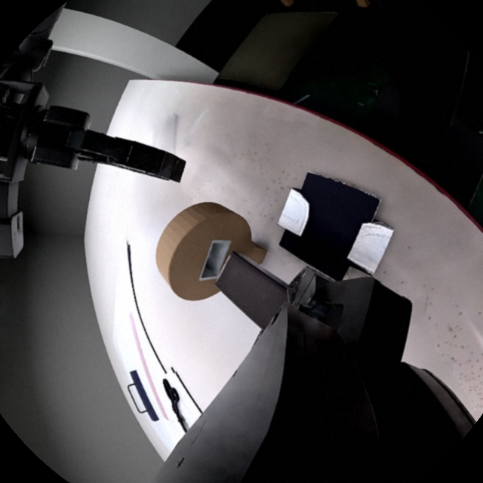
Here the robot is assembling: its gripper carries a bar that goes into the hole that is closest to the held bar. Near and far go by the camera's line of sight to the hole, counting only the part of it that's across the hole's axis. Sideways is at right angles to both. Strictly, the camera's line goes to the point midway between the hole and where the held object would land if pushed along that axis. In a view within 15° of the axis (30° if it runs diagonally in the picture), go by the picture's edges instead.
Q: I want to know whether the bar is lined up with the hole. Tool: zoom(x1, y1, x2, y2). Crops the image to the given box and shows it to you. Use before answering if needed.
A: zoom(160, 220, 290, 350)
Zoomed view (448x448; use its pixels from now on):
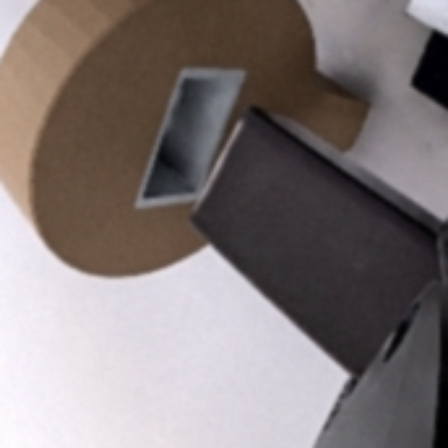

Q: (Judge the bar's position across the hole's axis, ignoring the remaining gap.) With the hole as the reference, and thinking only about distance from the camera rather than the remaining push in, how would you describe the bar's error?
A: Further from the camera than the target

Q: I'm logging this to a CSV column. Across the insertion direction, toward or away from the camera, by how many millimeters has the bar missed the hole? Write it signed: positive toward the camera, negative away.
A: -8.3

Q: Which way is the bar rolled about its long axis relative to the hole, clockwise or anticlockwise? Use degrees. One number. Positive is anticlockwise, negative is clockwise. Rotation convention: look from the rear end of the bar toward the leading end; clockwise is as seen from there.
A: -13

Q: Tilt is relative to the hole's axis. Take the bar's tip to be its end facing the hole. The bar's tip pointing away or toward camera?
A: away

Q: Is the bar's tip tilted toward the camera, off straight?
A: No.

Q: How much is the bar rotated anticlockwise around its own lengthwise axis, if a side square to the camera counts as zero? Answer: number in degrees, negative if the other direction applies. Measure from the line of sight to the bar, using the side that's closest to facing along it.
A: 17

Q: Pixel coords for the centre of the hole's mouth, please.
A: [190, 139]

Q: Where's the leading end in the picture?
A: [239, 169]

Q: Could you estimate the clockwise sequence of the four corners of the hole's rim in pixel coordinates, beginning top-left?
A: [183, 78], [239, 79], [196, 192], [141, 199]

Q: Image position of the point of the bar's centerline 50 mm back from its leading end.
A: [351, 259]

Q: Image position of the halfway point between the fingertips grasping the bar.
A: [439, 323]

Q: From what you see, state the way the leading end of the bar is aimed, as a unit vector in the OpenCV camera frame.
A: [-0.62, -0.39, 0.68]

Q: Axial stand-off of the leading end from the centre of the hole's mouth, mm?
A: 15.8 mm

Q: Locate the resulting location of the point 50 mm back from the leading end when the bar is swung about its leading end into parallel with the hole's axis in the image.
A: [357, 266]

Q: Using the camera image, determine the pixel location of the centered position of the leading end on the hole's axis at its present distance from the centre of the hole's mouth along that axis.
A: [221, 166]

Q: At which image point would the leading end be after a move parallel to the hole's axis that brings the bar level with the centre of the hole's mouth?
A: [208, 143]

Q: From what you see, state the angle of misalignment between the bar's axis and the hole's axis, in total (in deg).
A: 7°
